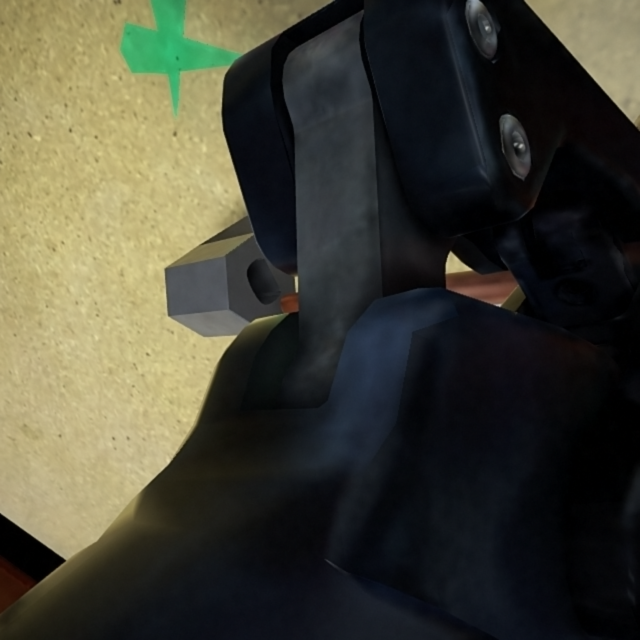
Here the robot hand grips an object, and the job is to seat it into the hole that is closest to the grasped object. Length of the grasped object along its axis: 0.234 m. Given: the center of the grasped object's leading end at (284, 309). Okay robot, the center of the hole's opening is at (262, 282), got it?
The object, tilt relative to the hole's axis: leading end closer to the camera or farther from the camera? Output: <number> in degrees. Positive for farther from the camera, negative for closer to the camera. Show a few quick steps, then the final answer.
If it were straight, the object would be seen about 41° from end-on
It's seen about 35° from end-on
Its tail end leans 41 - 35 = 6° closer to the camera, so its leading end points farther from the camera
=> +6

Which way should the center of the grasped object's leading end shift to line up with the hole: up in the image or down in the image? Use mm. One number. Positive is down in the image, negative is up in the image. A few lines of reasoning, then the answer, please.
Leading end at (284, 309), hole at (262, 282)
Gap along the axis ≈ 2.6 mm
Pushed straight in, it lands at (280, 310)
Its miss has a component of 29.5 px down in the image
Scale that way ≈ 2.69 px/mm
Offset = 29.5 / 2.69 = 11.0 mm
=> -11.0

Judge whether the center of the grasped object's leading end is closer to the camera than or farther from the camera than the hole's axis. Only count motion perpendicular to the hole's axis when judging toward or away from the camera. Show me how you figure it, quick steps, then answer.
Leading end at (284, 309), hole at (262, 282)
Gap along the axis ≈ 2.6 mm
Pushed straight in, it lands at (280, 310)
Its miss has a component of 13.8 px farther from the camera
Scale that way ≈ 2.06 px/mm
Offset = 13.8 / 2.06 = 6.7 mm
=> farther

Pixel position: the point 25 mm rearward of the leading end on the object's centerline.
(326, 305)

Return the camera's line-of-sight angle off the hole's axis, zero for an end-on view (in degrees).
39

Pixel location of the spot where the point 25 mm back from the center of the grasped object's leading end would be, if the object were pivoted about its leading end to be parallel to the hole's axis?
(331, 305)

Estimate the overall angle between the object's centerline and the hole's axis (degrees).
6
